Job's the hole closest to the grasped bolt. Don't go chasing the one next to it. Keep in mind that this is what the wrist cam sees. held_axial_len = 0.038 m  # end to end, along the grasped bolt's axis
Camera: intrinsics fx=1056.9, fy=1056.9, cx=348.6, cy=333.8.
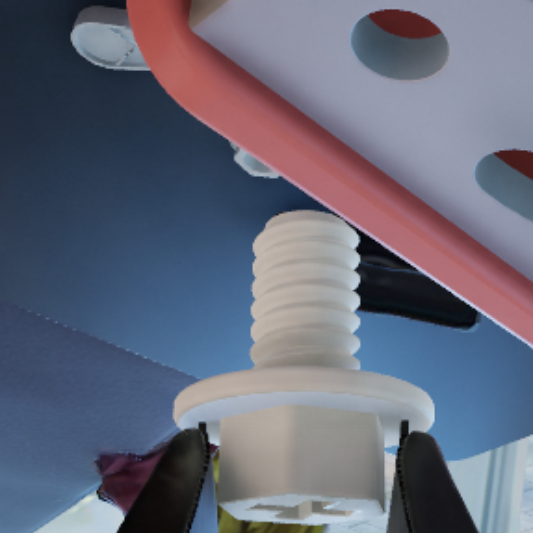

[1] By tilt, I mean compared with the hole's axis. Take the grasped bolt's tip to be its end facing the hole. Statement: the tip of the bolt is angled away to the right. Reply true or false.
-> false
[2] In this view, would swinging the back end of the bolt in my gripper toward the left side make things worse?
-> No
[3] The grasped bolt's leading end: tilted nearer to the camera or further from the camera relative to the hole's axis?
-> nearer
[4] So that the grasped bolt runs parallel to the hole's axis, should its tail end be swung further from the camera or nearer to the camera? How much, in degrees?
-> 6° nearer
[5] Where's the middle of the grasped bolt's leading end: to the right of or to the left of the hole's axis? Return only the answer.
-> left
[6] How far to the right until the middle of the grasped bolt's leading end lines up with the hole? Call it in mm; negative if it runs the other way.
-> +6.8
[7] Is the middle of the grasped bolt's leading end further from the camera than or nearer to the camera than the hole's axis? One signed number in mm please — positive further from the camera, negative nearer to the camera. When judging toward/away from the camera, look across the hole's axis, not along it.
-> -4.3
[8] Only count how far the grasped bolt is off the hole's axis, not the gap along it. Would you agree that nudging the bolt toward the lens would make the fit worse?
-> Yes
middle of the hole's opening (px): (399, 46)
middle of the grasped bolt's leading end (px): (309, 228)
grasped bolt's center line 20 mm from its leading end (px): (308, 368)
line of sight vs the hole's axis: 48°
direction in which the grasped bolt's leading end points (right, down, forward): [0.00, -0.94, 0.34]
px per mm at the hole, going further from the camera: 4.5
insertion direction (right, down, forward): [0.18, -0.88, 0.45]
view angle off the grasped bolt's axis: 65°
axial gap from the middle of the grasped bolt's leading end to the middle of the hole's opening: 38.4 mm
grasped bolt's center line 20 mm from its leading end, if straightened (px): (278, 358)
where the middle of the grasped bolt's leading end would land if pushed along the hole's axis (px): (360, 17)
